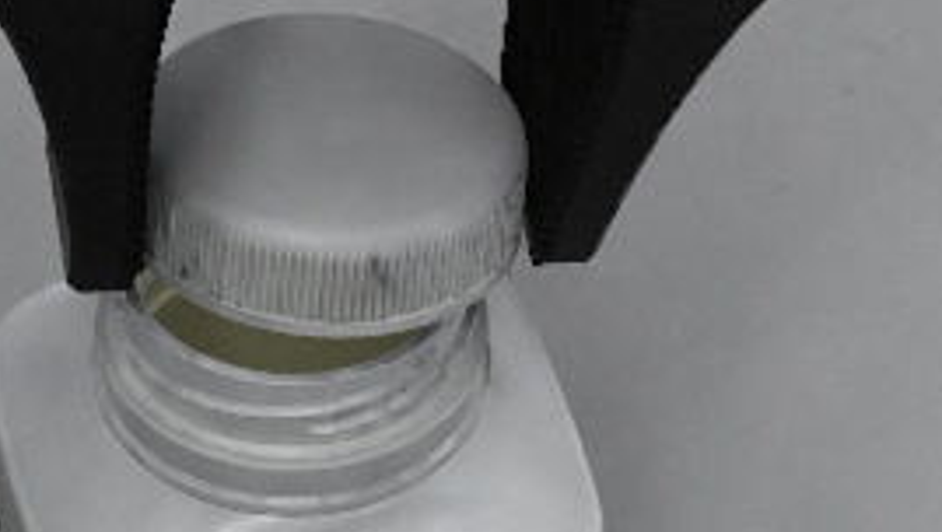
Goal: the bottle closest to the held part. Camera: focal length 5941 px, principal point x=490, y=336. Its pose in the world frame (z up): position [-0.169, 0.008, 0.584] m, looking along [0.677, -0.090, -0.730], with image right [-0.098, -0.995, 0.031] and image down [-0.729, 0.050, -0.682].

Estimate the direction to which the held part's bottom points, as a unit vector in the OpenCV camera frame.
[-0.08, 0.78, 0.62]
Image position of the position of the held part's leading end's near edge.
x=322, y=339
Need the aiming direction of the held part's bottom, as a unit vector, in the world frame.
[-0.14, 0.07, -0.99]
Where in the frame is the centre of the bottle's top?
x=293, y=252
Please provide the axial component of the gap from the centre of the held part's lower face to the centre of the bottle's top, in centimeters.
0.58
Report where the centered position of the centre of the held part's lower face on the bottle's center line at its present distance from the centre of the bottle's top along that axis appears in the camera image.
x=293, y=211
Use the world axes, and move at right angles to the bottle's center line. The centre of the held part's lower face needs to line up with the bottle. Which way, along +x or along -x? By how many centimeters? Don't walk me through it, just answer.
0.05 cm +x
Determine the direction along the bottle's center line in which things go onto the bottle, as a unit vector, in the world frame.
[0.00, 0.00, -1.00]
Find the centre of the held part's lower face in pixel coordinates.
x=321, y=214
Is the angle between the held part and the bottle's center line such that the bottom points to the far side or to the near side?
near side
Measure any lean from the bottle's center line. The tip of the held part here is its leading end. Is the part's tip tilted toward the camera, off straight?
Yes.
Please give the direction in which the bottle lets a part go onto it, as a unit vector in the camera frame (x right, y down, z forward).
[-0.03, 0.68, 0.73]
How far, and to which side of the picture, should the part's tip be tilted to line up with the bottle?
3° to the right
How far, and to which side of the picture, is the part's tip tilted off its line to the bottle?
3° to the left
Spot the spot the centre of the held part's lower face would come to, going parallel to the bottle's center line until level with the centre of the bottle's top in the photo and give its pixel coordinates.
x=320, y=255
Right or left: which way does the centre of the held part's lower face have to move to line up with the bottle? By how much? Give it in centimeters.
0.28 cm left
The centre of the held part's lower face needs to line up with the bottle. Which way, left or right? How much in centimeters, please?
0.28 cm left
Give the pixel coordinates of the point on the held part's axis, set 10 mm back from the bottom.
x=328, y=133
